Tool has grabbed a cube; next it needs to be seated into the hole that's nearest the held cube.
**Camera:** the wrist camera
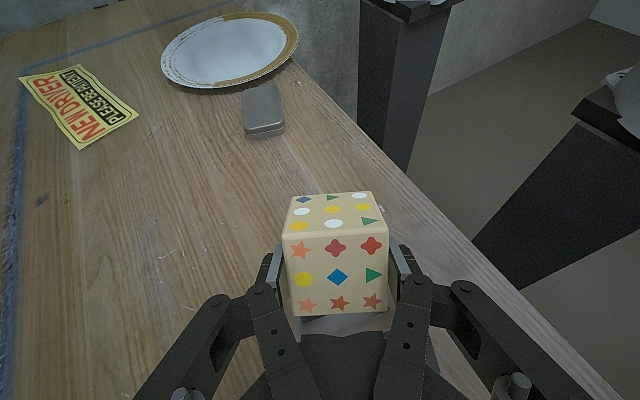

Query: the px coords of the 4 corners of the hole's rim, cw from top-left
[296, 305], [365, 281], [391, 309], [298, 344]
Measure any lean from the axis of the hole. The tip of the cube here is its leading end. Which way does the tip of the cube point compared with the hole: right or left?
Left
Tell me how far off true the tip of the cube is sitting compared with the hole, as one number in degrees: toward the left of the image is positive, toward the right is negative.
10°
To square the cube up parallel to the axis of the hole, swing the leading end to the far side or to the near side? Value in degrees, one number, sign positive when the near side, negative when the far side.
22
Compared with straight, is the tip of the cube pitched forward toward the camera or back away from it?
The tip is pitched back away from the camera.
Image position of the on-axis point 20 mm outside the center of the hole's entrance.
[329, 280]
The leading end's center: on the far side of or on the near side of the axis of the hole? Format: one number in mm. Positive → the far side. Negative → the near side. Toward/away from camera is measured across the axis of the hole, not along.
-1.3
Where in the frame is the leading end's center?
[337, 284]
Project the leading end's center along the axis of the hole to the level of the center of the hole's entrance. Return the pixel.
[344, 305]
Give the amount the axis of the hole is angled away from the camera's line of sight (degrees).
67
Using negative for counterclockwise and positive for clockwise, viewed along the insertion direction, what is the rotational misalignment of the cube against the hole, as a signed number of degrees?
+11°
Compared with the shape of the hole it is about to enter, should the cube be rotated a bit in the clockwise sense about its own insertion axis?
No
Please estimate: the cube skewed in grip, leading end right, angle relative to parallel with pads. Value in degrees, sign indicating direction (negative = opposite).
0
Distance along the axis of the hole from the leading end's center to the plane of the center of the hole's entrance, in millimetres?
16.1 mm
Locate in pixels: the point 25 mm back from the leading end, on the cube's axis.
[335, 253]
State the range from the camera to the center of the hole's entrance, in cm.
20.7 cm
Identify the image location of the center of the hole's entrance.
[337, 307]
